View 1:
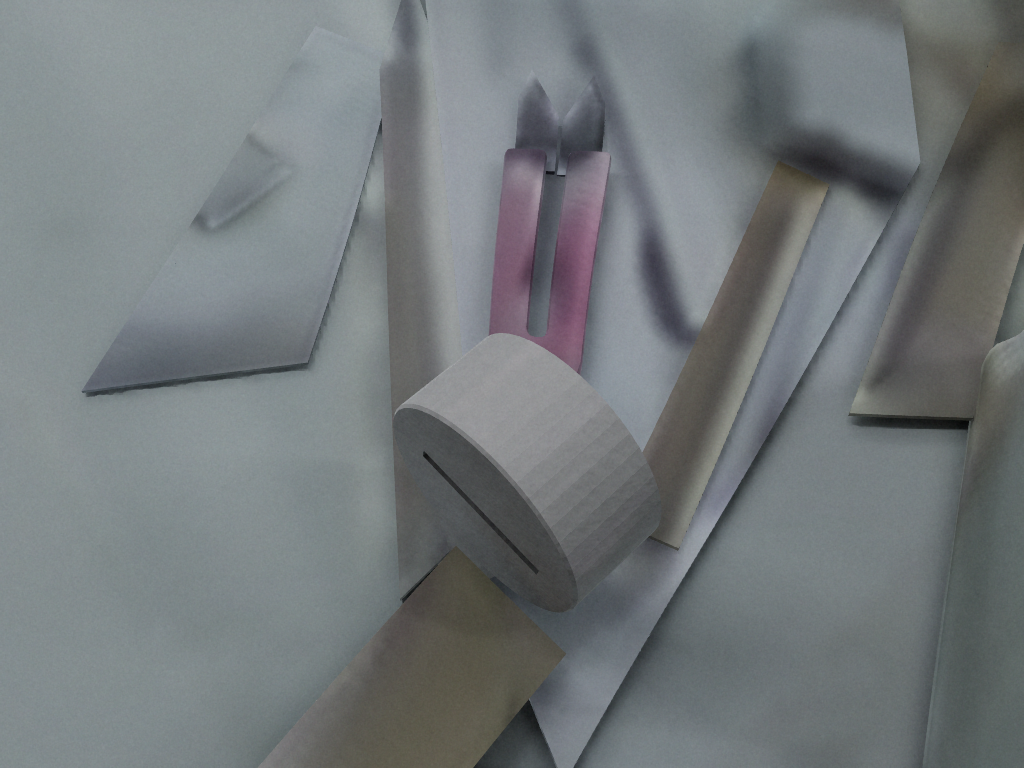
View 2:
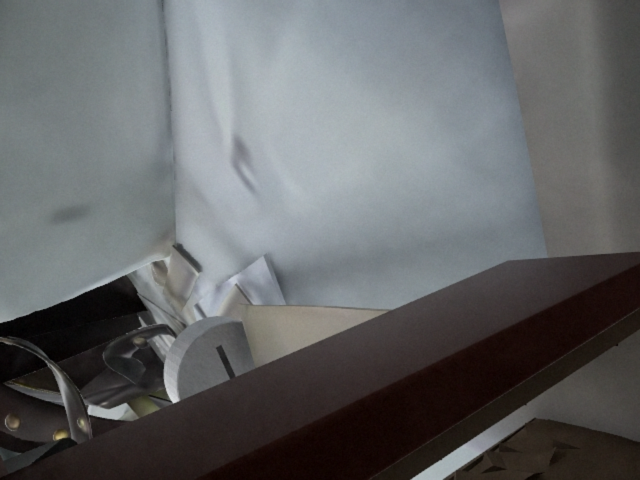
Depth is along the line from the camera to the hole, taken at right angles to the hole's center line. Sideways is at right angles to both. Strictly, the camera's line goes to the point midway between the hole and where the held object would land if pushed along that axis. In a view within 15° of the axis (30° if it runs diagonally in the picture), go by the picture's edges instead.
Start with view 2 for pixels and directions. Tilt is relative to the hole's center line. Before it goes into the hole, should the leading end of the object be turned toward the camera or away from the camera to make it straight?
toward

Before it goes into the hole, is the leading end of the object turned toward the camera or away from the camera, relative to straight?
away

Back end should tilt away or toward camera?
away

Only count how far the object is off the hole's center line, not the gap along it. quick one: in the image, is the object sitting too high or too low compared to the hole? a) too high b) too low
a

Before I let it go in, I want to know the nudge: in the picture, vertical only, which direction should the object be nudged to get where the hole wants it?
Down

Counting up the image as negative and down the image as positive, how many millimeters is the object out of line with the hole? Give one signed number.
-18 mm

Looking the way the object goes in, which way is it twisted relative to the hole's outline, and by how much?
Clockwise, 9°
